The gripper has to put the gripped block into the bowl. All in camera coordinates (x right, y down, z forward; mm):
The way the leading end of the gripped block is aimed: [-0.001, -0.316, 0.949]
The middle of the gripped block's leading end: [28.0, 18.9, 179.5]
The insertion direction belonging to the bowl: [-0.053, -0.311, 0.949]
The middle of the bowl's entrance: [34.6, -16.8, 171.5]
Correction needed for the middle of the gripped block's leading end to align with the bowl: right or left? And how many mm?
right, 6.8 mm

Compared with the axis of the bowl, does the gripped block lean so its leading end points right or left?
right

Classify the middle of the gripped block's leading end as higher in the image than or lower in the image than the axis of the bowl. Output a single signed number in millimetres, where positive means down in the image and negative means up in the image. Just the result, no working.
36.4
